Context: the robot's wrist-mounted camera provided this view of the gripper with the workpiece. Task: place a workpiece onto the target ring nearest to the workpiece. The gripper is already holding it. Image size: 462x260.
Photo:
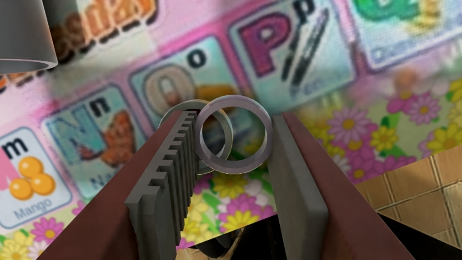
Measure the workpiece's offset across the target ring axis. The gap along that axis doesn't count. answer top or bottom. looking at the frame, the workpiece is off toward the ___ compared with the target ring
top
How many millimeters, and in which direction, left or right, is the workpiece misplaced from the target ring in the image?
13 mm, right
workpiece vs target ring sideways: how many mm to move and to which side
13 mm, left
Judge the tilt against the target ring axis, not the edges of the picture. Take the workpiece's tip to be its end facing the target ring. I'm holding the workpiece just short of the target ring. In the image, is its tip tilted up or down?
Up
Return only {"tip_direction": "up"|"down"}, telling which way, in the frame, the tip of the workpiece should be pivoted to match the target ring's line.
{"tip_direction": "down"}
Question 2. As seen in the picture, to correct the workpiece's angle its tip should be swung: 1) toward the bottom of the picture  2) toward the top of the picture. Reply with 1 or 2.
1
